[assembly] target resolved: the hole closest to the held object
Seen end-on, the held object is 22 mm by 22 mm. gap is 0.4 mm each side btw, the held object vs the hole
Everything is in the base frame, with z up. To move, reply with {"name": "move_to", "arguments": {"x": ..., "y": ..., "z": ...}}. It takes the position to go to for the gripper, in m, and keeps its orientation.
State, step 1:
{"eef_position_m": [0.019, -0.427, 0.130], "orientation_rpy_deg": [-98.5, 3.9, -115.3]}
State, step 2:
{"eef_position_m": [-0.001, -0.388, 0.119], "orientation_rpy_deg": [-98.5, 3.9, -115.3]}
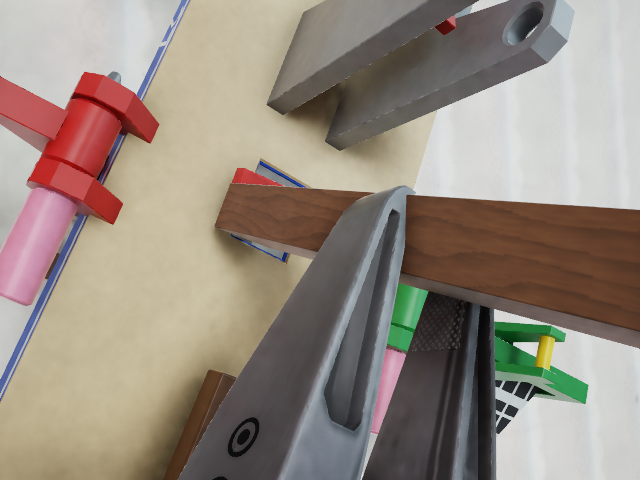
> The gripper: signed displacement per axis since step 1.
[-0.020, 0.039, -0.011]
